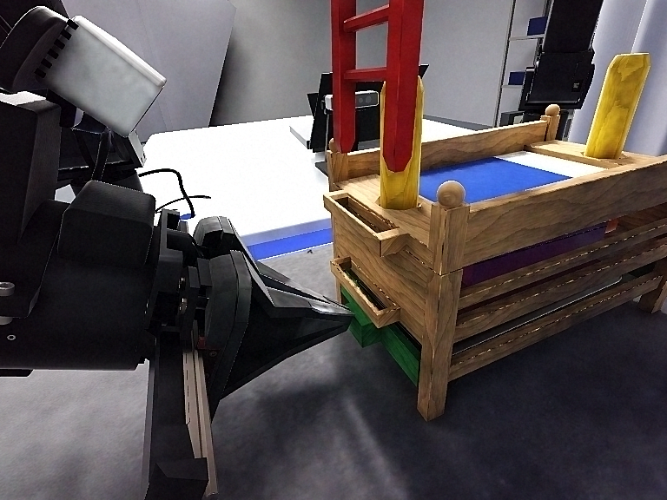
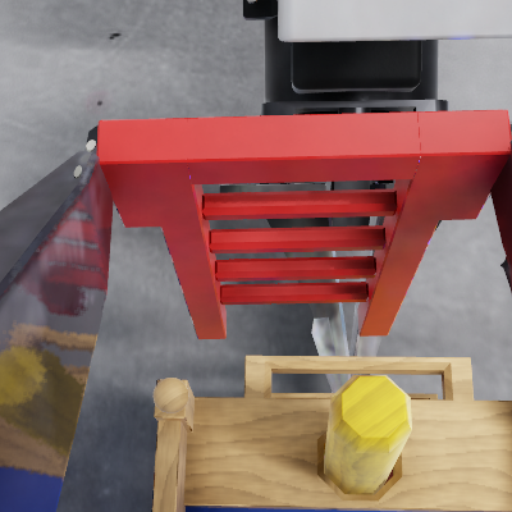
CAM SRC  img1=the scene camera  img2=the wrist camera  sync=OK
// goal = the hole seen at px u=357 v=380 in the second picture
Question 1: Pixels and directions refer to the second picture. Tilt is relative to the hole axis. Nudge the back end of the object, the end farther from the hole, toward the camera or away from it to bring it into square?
Away from it

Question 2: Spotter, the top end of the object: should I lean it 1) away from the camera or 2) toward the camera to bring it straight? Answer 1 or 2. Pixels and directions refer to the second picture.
1

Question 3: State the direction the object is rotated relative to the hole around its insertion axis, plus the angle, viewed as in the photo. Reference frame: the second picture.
counterclockwise, 1.8°

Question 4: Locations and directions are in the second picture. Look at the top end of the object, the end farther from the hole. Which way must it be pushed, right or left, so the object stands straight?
Left

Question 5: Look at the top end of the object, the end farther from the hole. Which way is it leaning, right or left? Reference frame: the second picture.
Right

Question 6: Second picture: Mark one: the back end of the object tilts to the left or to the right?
right

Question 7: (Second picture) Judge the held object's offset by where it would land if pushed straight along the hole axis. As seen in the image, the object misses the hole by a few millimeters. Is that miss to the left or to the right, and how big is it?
To the left, 18.1 mm

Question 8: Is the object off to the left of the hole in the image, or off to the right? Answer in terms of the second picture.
It's off to the left.

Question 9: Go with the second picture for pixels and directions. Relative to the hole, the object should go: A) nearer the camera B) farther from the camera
A

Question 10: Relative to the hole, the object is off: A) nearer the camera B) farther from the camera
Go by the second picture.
B
